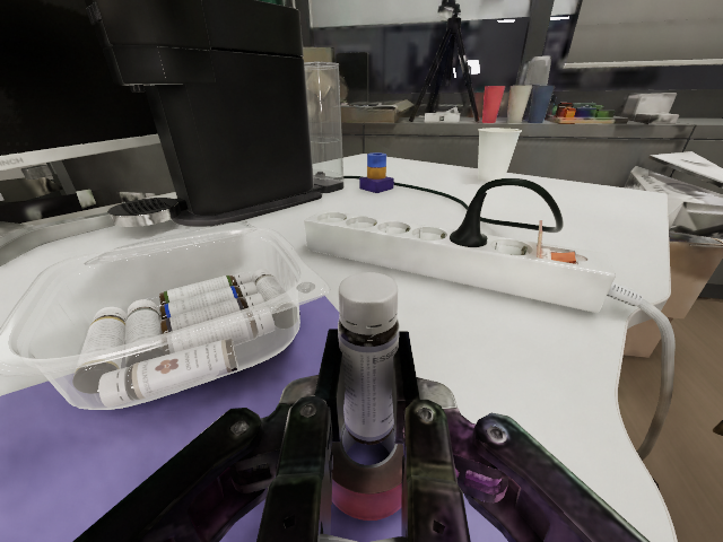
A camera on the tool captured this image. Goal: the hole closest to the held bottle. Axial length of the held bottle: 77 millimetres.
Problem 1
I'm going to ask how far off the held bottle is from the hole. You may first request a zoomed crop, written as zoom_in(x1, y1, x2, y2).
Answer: zoom_in(210, 240, 480, 510)
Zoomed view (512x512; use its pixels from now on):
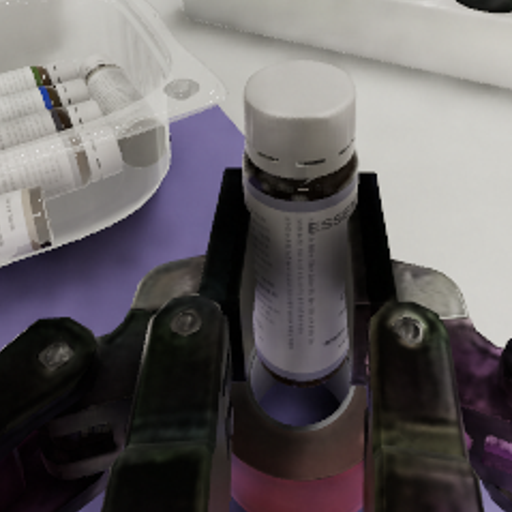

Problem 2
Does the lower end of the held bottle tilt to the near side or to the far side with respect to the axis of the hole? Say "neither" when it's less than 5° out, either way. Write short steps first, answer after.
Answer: If it were straight, the held bottle would be seen about 34° from end-on
It's seen about 34° from end-on
Its upper end leans 34 - 34 = 0°
Answer: neither

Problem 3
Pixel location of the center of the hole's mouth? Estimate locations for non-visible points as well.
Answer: (301, 373)

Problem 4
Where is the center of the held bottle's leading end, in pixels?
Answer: (302, 344)

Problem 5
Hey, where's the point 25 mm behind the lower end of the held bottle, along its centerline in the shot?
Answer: (301, 276)

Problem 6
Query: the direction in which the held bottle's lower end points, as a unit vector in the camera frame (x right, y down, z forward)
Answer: [0.02, 0.87, 0.49]

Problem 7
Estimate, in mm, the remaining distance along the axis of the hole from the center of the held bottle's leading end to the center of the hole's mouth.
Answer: 14.5 mm

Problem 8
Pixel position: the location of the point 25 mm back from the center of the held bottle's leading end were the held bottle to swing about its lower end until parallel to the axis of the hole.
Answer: (302, 276)

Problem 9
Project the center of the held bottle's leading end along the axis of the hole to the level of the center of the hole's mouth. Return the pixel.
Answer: (301, 379)
